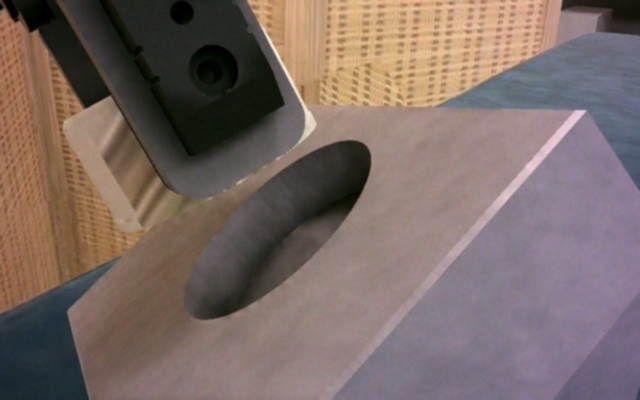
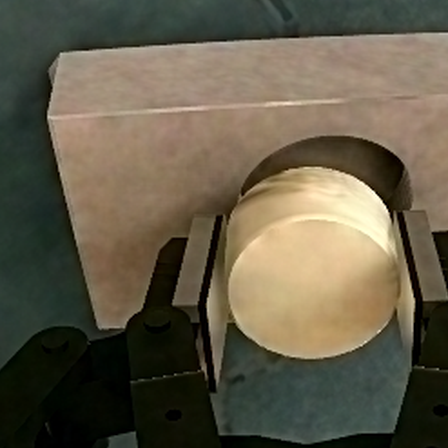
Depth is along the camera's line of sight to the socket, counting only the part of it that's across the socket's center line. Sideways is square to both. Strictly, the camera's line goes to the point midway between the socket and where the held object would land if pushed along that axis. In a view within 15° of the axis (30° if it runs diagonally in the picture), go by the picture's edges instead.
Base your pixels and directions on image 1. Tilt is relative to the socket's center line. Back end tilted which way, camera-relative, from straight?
Away from the camera.

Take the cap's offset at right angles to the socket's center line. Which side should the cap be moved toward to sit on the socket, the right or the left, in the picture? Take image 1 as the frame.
right

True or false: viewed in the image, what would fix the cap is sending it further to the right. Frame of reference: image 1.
True

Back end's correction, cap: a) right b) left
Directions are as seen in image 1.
b

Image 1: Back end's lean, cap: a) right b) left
a

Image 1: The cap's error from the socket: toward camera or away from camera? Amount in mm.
Away from camera, 5.2 mm.

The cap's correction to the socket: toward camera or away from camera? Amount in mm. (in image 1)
Toward camera, 5.2 mm.
